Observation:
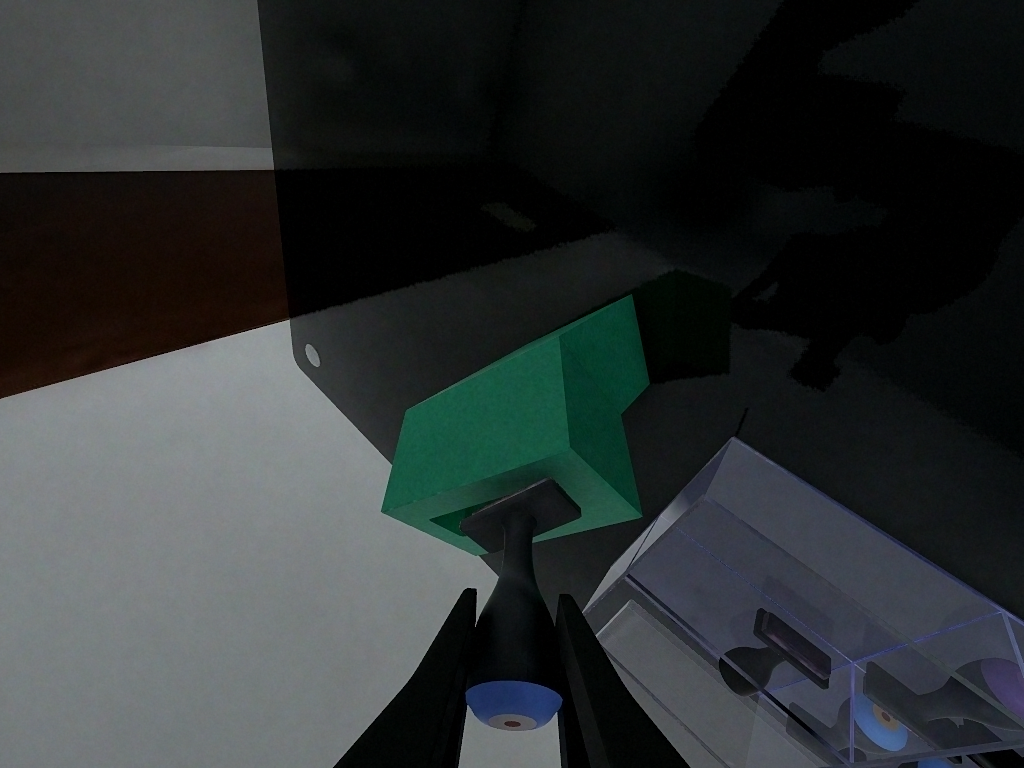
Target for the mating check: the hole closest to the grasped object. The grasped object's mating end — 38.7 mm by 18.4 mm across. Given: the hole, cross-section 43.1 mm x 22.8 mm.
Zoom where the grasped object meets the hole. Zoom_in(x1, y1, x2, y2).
zoom_in(380, 318, 830, 768)
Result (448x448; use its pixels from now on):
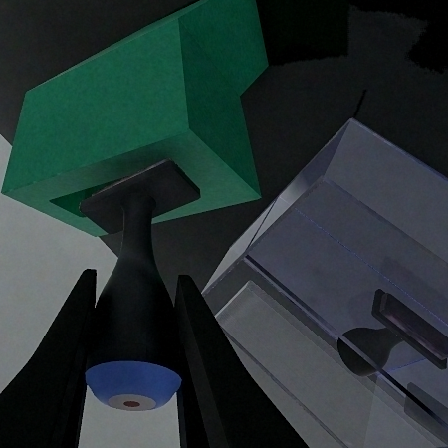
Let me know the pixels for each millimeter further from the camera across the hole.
1.0
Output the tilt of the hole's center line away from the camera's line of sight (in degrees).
67.1
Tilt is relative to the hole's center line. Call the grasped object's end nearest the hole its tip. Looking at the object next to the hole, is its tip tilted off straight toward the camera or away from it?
Its tip is tilted off away from the camera.
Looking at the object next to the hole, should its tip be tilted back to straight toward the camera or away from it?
Its tip should be tilted back toward the camera.
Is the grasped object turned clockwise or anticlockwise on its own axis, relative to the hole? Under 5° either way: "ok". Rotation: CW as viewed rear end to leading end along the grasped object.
ok
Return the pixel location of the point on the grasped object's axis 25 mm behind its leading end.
[136, 251]
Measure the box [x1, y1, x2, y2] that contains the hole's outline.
[47, 175, 163, 218]
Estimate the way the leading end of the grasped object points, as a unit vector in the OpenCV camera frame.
[0.04, -0.56, 0.83]
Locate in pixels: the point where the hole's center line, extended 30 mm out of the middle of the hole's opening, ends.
[99, 279]
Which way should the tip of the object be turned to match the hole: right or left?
Left
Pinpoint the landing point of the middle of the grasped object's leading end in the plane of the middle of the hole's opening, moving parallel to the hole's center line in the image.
[139, 168]
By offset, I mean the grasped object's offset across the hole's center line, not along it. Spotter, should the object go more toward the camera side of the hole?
No
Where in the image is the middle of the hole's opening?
[104, 198]
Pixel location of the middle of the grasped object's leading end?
[139, 183]
